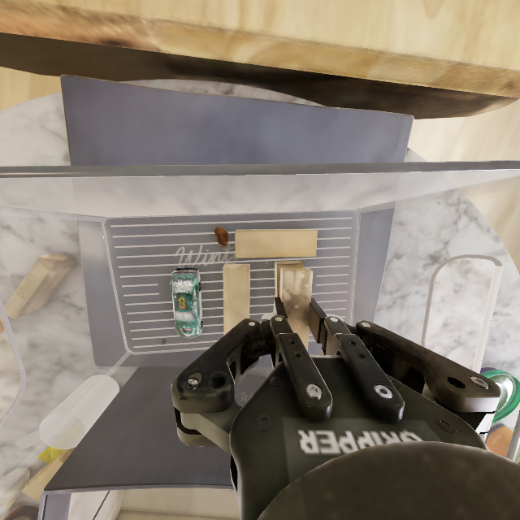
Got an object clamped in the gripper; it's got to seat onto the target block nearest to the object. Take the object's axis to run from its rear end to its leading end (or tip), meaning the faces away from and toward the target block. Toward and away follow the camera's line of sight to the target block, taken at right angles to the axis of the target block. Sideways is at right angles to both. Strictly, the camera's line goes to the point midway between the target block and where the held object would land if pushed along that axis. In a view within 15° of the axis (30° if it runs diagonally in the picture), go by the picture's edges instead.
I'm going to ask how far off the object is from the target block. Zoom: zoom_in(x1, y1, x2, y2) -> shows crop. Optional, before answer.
zoom_in(230, 250, 360, 380)
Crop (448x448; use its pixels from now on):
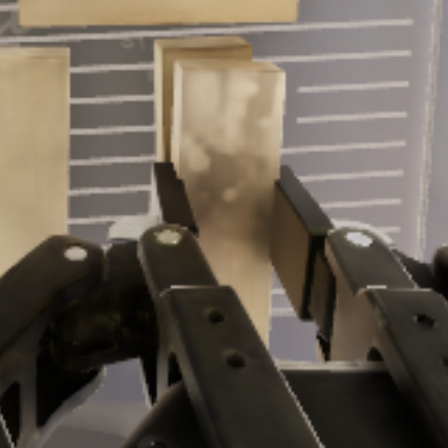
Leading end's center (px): x=215, y=195
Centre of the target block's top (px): x=207, y=177
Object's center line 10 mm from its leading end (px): x=223, y=210
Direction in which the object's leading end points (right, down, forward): [-0.02, -0.13, 0.99]
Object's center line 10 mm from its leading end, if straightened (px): x=224, y=212
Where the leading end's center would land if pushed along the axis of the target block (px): x=209, y=185
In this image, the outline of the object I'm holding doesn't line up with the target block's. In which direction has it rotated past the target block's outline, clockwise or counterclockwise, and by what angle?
Clockwise, 4°.
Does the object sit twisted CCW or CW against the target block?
It sits twisted 4° CW.
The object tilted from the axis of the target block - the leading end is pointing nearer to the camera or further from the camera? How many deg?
4° further
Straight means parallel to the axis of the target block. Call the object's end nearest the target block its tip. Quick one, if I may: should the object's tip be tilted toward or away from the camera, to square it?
Toward
